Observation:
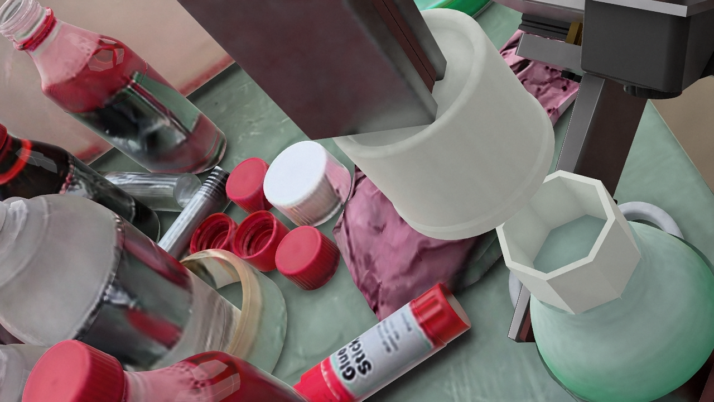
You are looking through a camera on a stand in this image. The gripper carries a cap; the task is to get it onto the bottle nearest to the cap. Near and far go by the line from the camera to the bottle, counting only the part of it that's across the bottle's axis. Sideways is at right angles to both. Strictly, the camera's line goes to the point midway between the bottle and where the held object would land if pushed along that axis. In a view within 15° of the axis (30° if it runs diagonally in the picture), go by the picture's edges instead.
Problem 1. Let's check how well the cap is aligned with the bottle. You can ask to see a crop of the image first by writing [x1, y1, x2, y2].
[320, 0, 700, 380]
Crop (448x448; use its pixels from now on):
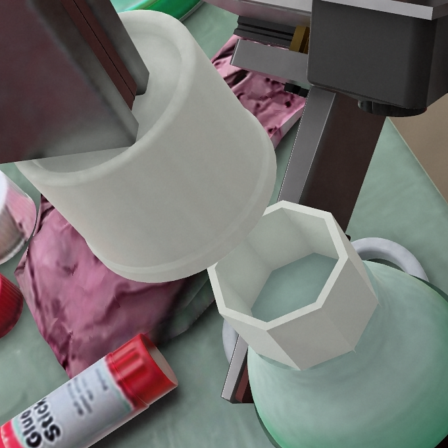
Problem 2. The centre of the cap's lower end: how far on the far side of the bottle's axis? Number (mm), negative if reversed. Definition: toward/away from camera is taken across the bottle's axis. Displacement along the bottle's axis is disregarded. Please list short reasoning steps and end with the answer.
Bottom at [182, 196], bottle at [274, 263]
Gap along the axis ≈ 31.8 mm
Pushed straight on, it lands at [262, 292]
Its miss has a component of 16.1 px closer to the camera
Scale that way ≈ 4.7 px/mm
Offset = 16.1 / 4.7 = 3.4 mm
Answer: -3.4
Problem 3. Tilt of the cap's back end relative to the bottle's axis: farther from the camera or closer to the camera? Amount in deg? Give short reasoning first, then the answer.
If it were straight, the cap would be seen about 43° from end-on
It's seen about 44° from end-on
Its back end leans 44 - 43 = 1° farther from the camera, so its bottom points closer to the camera
Answer: 1° farther
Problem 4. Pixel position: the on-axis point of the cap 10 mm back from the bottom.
[151, 159]
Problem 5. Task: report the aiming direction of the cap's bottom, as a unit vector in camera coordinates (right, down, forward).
[0.54, 0.51, 0.67]
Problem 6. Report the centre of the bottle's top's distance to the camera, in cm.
18.1 cm
